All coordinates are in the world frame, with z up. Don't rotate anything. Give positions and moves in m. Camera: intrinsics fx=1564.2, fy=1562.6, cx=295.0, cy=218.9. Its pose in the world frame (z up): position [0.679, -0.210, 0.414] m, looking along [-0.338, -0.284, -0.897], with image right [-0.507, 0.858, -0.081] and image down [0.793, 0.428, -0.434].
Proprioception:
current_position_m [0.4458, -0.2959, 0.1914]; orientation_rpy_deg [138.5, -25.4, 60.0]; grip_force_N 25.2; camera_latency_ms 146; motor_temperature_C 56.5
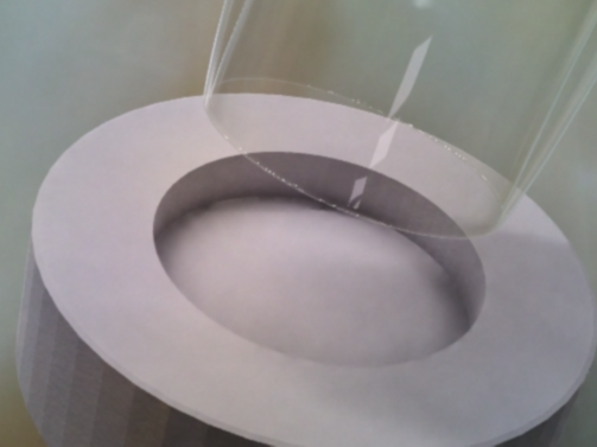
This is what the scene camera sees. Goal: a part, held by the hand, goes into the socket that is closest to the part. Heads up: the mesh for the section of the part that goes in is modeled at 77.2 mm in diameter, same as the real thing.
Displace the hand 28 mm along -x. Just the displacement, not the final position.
[-0.0280, 0.0000, 0.0000]
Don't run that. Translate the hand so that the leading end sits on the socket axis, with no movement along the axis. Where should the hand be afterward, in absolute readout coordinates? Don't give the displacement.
[0.4399, -0.3001, 0.1877]
